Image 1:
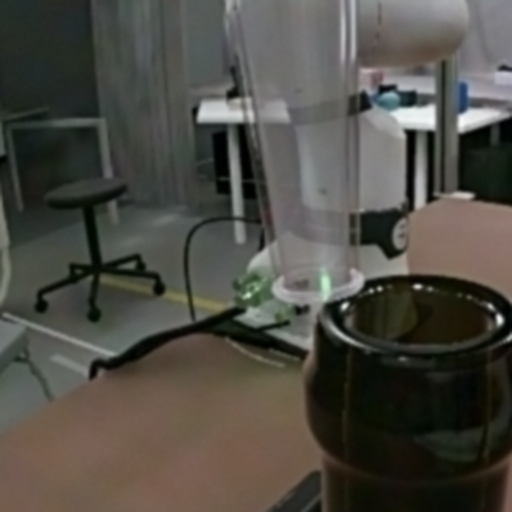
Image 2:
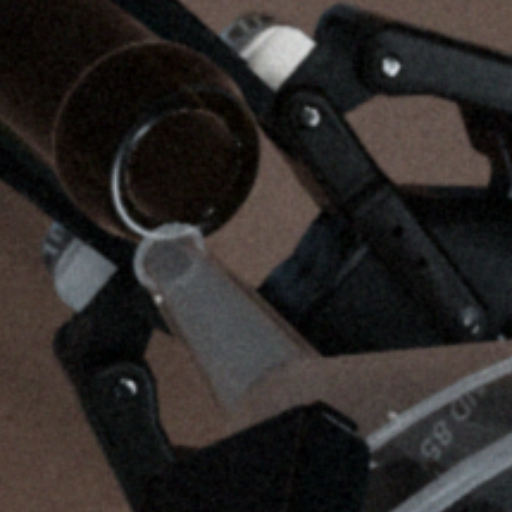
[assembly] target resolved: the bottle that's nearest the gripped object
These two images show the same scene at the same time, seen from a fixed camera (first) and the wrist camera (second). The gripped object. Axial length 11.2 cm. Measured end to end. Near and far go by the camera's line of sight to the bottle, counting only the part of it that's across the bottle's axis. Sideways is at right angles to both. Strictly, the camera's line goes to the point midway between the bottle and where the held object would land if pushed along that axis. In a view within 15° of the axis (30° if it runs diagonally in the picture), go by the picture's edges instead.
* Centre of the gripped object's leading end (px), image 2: (168, 254)
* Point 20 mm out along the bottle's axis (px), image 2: (244, 220)
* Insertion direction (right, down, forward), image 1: [0.00, 0.88, 0.48]
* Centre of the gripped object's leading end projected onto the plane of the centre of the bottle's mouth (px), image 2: (159, 245)
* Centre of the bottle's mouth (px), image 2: (185, 168)
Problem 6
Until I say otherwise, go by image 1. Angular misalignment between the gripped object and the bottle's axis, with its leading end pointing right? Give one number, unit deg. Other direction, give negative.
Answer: 3.5
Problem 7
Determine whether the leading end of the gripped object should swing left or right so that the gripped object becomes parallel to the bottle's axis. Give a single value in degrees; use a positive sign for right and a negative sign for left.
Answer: -3.5
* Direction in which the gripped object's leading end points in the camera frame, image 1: [0.07, 0.90, 0.44]
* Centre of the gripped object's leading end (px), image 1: (318, 289)
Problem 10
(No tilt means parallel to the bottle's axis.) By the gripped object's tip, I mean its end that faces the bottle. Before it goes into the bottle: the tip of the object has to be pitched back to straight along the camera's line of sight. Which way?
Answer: Away from the lens
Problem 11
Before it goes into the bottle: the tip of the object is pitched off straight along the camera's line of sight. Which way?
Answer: Toward the lens
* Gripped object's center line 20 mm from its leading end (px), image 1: (303, 139)
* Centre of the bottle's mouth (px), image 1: (420, 311)
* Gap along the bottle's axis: 3.6 mm
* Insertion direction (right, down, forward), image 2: [-0.49, -0.34, 0.80]
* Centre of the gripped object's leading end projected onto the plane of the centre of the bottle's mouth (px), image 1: (319, 314)
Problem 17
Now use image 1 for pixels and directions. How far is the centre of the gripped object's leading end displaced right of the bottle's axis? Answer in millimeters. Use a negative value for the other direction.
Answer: -13.7
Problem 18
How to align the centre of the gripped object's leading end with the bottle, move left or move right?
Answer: Right
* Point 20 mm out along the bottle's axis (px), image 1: (423, 165)
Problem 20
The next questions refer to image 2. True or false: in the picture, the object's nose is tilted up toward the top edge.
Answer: True
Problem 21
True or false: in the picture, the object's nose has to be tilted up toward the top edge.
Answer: False
